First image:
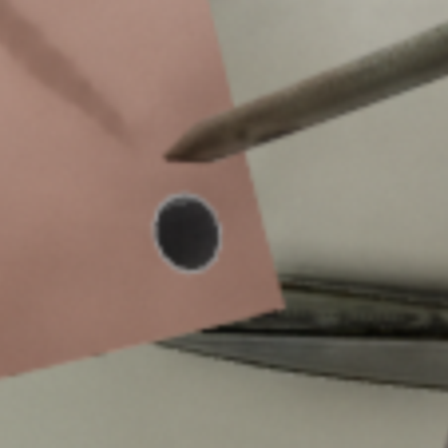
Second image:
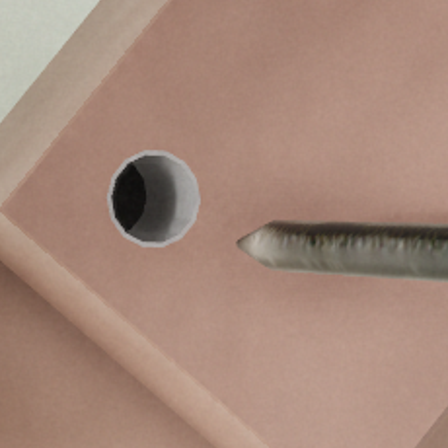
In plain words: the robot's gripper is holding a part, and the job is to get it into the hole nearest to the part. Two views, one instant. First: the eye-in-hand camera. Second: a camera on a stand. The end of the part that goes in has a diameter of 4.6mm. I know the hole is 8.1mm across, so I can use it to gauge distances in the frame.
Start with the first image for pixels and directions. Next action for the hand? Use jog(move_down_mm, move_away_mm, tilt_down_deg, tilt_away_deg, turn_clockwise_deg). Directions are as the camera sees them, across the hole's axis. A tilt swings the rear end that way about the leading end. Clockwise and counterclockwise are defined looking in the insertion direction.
jog(8.5, 1.3, 2, 3, 0)
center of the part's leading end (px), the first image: x=167, y=156
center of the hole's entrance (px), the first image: x=187, y=233
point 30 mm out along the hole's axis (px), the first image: x=351, y=191
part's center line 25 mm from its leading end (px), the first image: x=288, y=110
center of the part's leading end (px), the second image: x=241, y=243
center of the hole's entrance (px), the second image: x=153, y=198
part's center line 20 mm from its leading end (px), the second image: x=334, y=248
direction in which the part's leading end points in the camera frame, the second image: [-0.30, -0.11, 0.95]
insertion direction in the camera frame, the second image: [-0.25, -0.13, 0.96]
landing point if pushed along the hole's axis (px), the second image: x=231, y=242
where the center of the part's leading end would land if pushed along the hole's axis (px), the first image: x=155, y=160

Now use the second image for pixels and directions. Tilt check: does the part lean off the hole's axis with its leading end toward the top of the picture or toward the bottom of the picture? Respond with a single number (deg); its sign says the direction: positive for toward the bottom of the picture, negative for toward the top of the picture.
1.4

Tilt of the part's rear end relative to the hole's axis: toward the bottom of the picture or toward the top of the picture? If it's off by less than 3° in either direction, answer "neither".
neither
